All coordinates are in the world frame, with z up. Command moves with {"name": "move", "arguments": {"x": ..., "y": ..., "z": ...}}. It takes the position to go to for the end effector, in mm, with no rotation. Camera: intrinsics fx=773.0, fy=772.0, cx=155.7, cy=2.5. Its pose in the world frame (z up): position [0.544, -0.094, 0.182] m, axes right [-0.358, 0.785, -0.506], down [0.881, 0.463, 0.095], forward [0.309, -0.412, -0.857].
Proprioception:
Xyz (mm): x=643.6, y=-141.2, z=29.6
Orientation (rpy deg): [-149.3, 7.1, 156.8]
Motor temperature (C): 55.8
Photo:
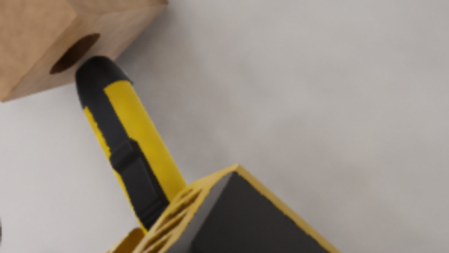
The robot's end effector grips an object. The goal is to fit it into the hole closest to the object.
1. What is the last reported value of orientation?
[-149.3, 7.1, 156.8]
